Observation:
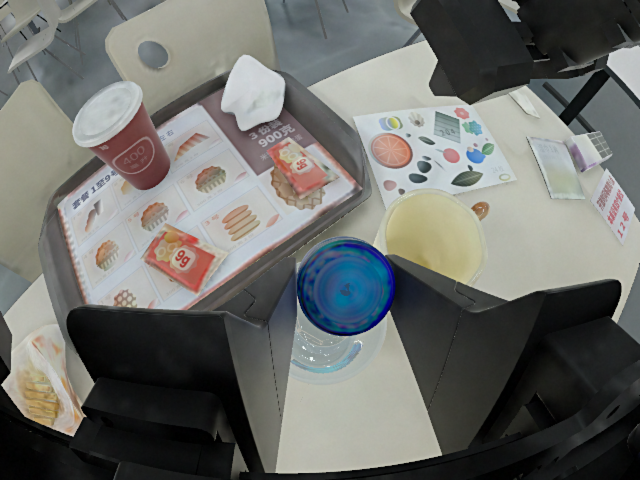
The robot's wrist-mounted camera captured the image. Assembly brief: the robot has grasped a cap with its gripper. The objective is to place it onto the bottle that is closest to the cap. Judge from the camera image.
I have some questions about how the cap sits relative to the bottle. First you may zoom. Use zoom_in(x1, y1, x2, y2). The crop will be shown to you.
zoom_in(250, 170, 430, 350)
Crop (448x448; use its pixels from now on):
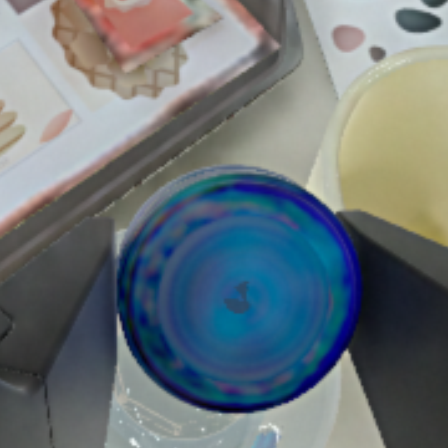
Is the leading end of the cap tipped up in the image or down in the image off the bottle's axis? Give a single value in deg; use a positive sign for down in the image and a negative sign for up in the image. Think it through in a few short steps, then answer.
Leading end at (228, 276)
10 mm back along its center line: (238, 291)
If it were straight, that would be at (235, 260)
The difference has a component of 29.5 px down in the image
At about 7.41 px/mm, that's 29.5 / 7.41 = 4.0 mm
Its upper end leans asin(4.0 / 10) = 24° that way, so its leading end points up in the image
Answer: -24
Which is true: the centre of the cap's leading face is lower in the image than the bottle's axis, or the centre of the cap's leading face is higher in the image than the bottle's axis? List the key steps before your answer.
Leading end at (228, 276), bottle at (187, 345)
Gap along the axis ≈ 9.4 mm
Pushed straight on, it lands at (222, 289)
Its miss has a component of 56.6 px up in the image
Scale that way ≈ 6.35 px/mm
Offset = 56.6 / 6.35 = 8.9 mm
Answer: higher
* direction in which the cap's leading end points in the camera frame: [-0.06, -0.06, 1.00]
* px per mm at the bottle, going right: 6.5
